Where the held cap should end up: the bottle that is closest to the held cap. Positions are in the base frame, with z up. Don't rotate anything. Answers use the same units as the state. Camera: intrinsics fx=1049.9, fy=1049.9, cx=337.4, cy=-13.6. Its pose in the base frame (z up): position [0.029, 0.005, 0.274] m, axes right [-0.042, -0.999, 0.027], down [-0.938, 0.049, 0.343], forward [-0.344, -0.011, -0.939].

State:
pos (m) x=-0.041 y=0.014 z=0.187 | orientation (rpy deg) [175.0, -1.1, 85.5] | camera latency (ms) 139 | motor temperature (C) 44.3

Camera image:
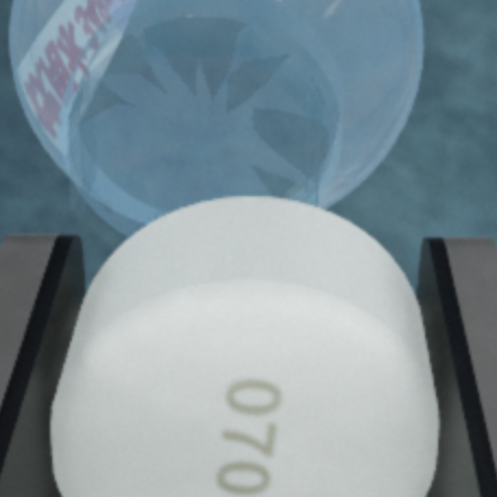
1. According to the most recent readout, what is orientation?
[175.0, -1.1, 85.5]
